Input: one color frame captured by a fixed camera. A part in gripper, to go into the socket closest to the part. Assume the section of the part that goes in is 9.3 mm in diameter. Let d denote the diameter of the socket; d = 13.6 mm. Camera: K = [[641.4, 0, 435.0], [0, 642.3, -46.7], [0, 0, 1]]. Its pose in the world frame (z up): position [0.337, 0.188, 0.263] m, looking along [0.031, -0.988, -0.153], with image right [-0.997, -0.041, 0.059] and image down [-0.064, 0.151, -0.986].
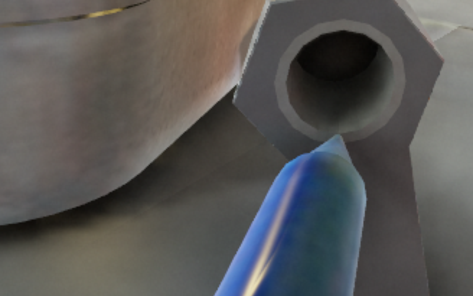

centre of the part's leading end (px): [337, 139]
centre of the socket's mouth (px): [341, 82]
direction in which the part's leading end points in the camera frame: [-0.05, -0.04, 1.00]
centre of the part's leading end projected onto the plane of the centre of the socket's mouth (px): [337, 134]

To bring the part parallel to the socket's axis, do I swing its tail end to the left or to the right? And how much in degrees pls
right, 7.1°

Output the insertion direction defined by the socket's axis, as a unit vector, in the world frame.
[0.23, -0.97, 0.00]

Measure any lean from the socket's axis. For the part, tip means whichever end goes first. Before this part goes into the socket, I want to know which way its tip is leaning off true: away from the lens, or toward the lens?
Away from the lens

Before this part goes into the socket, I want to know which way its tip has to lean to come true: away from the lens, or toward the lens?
Toward the lens

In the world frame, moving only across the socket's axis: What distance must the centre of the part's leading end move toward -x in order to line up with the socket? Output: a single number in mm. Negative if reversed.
0

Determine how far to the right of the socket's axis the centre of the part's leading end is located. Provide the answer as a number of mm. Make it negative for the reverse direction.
-1

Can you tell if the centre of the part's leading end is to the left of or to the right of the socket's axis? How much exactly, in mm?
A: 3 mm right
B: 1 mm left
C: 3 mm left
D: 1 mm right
B

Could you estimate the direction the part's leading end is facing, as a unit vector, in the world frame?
[0.09, -0.99, -0.12]

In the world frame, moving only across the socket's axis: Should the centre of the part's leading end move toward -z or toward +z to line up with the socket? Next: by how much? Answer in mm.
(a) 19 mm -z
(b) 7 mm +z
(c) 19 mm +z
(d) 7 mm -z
b

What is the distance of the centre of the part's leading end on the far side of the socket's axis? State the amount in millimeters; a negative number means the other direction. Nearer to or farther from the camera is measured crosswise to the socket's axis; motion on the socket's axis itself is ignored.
+7
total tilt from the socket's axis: 10.6°
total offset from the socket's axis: 7 mm
